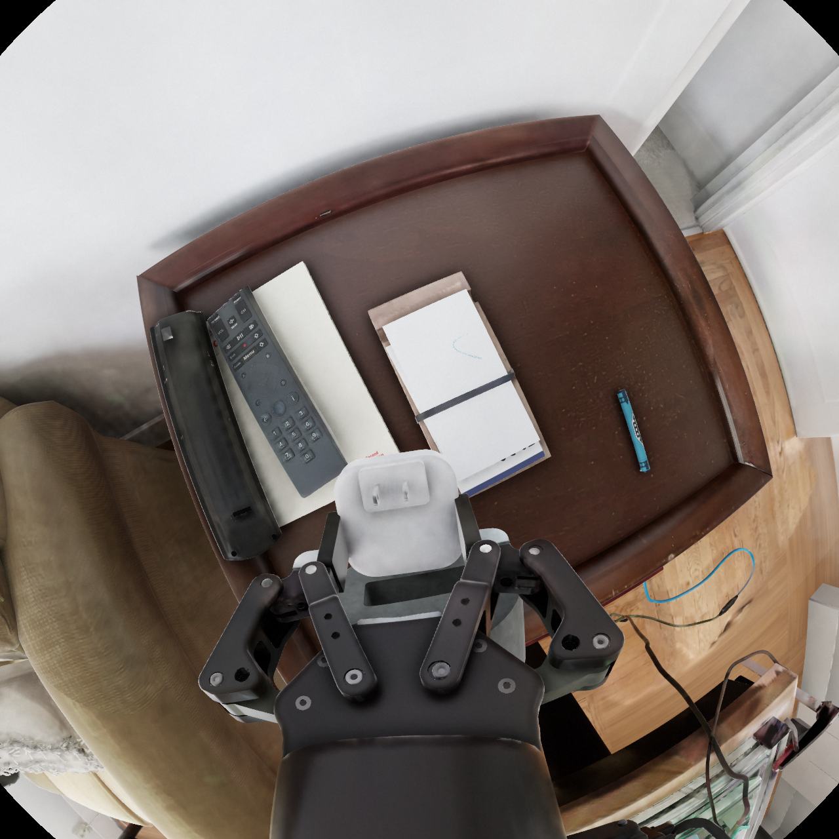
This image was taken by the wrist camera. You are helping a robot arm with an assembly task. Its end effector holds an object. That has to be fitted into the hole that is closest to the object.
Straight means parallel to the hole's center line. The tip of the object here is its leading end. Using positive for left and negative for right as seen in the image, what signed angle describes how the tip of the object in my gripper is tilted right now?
2°
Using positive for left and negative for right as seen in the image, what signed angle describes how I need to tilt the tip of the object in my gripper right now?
-2°
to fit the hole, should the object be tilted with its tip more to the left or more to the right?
right
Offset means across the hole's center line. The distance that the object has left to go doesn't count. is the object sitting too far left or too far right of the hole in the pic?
too far left
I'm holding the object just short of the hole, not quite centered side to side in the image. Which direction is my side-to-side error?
Leftward.
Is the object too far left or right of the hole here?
left
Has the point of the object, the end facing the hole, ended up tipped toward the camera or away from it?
Toward the camera
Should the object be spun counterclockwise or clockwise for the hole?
Counterclockwise
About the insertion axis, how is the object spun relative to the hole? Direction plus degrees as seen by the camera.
CW 2°
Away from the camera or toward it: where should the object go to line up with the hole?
Toward it
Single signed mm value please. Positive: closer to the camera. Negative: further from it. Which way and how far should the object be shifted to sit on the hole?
3.0
